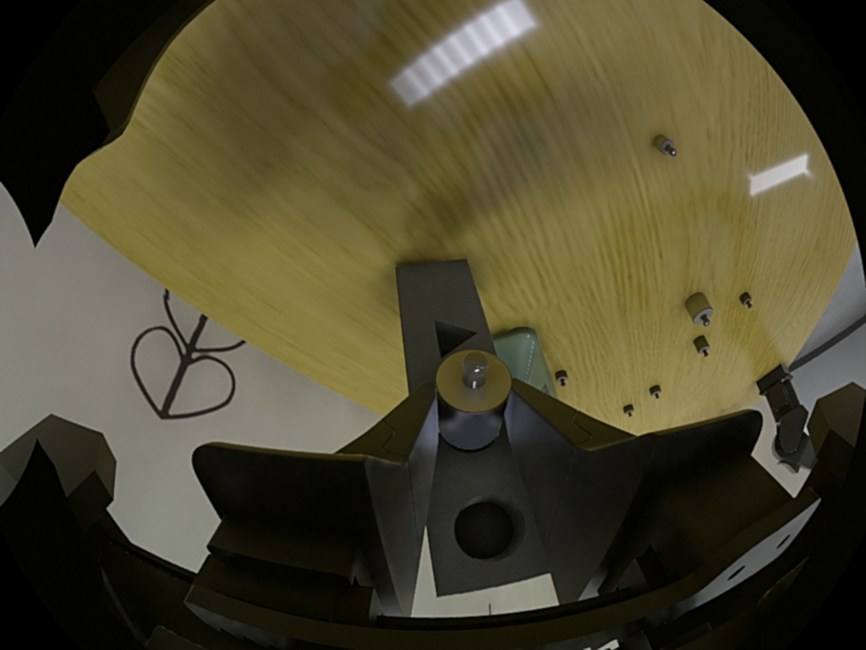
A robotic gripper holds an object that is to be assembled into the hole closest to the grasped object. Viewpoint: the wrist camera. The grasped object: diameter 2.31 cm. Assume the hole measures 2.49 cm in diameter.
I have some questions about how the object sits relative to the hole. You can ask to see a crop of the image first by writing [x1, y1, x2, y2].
[420, 320, 590, 490]
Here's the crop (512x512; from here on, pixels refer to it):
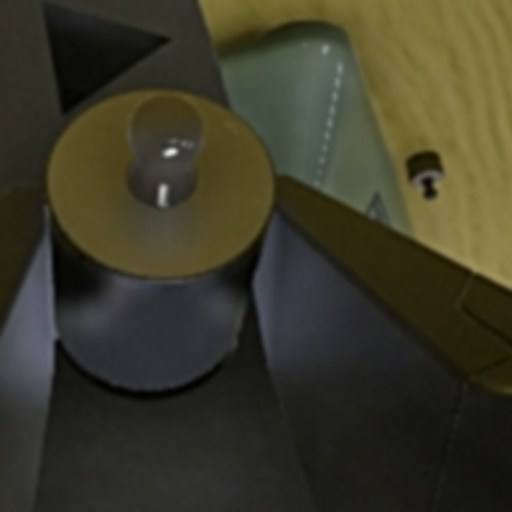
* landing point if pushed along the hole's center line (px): (143, 323)
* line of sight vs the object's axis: 27.2°
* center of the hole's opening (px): (146, 307)
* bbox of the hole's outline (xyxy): [49, 221, 242, 400]
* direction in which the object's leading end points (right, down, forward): [0.04, 0.69, 0.72]
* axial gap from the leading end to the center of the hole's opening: 7.6 mm
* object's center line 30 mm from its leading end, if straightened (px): (166, 186)
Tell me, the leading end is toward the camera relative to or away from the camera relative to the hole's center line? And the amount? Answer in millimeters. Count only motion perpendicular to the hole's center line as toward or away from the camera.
toward, 2.2 mm
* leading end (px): (147, 302)
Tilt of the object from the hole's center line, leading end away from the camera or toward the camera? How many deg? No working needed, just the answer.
toward, 5.5°
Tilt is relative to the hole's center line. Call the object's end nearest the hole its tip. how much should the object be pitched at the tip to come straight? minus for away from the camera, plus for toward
-5.5°
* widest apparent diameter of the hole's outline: 194 px
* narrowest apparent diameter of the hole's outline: 178 px
